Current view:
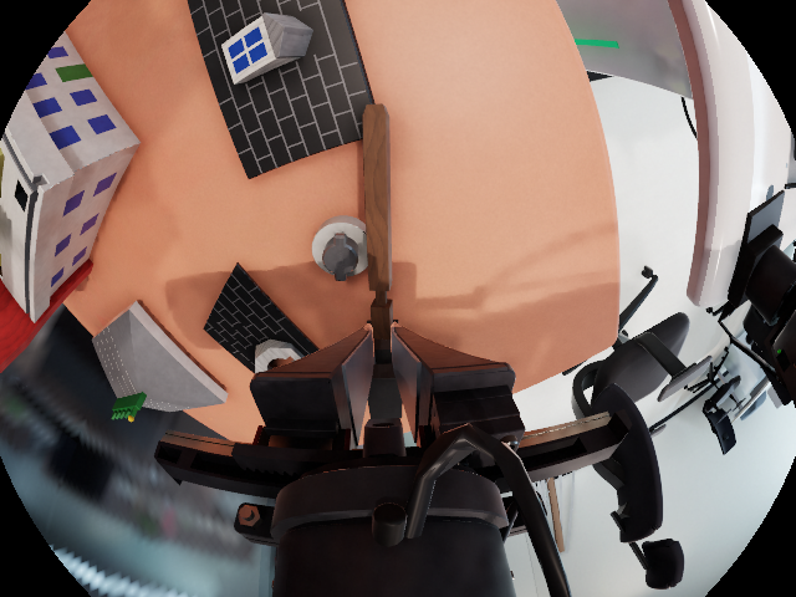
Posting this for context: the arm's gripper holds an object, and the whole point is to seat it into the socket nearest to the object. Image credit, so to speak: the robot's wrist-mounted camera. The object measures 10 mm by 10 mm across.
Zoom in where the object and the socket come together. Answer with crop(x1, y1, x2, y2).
crop(290, 260, 430, 400)
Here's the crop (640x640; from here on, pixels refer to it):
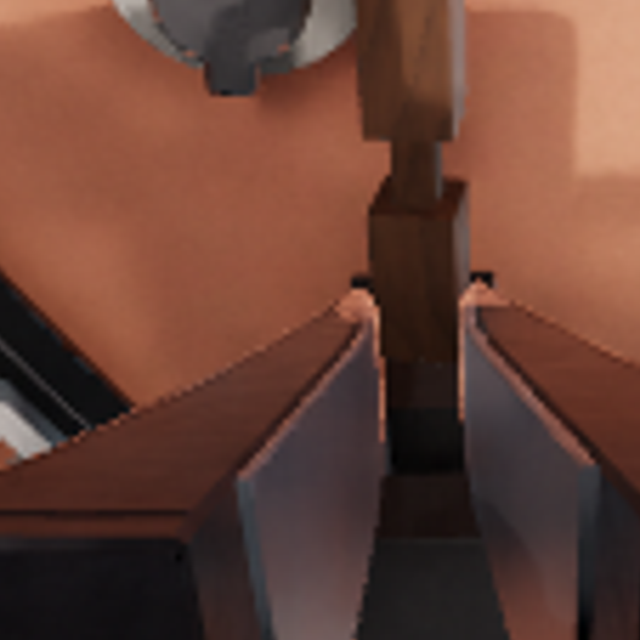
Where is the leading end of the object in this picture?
(424, 338)
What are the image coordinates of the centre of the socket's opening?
(429, 440)
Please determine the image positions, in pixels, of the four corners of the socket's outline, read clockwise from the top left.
(386, 409), (471, 406), (474, 472), (385, 475)
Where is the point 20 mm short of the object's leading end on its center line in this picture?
(418, 192)
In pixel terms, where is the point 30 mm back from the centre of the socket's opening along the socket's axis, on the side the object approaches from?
(419, 263)
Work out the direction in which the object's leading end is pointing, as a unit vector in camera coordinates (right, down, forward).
[0.01, 0.88, 0.47]
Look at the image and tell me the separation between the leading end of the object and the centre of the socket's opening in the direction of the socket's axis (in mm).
15
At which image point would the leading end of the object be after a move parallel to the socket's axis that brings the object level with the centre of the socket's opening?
(428, 420)
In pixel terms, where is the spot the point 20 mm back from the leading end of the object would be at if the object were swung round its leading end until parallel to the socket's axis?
(417, 210)
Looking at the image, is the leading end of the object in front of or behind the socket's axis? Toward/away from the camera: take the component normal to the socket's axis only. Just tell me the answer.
Behind
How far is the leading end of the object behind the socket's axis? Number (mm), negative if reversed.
3
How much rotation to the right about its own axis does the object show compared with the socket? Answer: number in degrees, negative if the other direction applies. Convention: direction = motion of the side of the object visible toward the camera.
-10
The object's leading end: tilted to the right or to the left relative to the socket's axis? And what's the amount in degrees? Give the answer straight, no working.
1° left
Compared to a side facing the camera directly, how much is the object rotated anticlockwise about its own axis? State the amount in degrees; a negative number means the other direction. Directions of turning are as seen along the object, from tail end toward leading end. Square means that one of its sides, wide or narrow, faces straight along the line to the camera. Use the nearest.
-12
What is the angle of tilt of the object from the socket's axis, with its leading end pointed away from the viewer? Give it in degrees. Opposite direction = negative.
-10
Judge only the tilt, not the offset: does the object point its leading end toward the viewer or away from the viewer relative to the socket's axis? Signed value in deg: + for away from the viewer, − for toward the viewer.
-10
